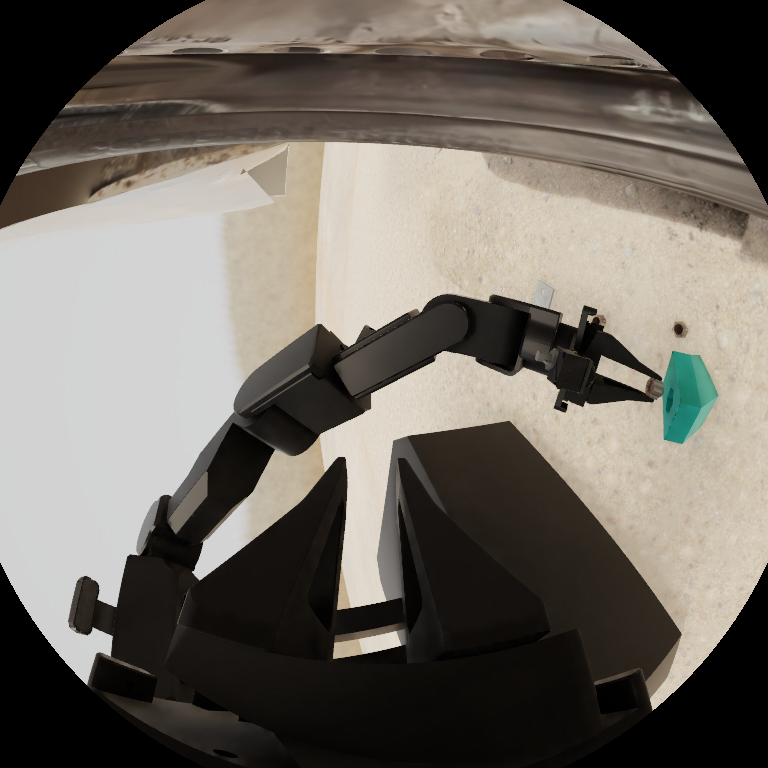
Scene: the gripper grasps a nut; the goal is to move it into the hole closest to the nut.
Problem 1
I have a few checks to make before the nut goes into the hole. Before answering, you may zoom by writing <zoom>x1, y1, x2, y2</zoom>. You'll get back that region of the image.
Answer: <zoom>620, 350, 720, 450</zoom>
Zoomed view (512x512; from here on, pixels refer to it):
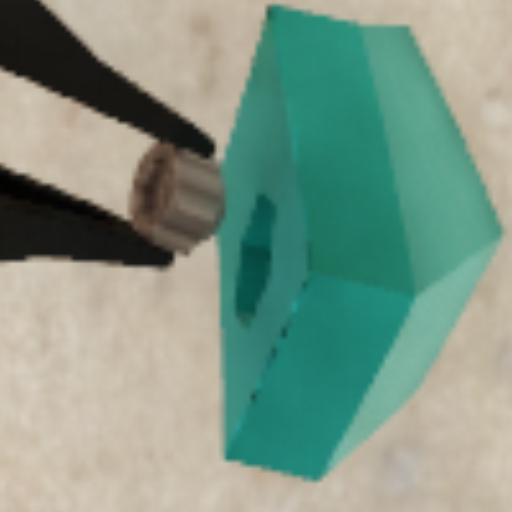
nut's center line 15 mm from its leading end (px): (154, 187)
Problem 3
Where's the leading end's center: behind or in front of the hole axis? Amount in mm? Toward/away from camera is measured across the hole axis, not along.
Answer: Unclear from this view: somewhere between 2 mm behind and 19 mm behind. A closer look or another angle would help.
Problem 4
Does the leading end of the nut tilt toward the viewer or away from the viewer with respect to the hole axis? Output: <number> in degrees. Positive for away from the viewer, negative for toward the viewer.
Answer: 19
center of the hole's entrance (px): (254, 259)
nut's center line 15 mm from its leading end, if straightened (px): (144, 194)
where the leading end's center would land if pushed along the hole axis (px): (254, 219)
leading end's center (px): (209, 208)
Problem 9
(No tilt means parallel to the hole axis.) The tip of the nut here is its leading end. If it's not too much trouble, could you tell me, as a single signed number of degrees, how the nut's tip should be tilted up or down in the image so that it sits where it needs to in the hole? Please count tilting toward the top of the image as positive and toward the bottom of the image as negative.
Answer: +6°
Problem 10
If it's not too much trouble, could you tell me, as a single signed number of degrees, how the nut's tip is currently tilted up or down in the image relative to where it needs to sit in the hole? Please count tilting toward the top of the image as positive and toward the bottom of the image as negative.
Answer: -6°
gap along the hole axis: 11 mm
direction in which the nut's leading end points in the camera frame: [0.90, 0.28, -0.34]
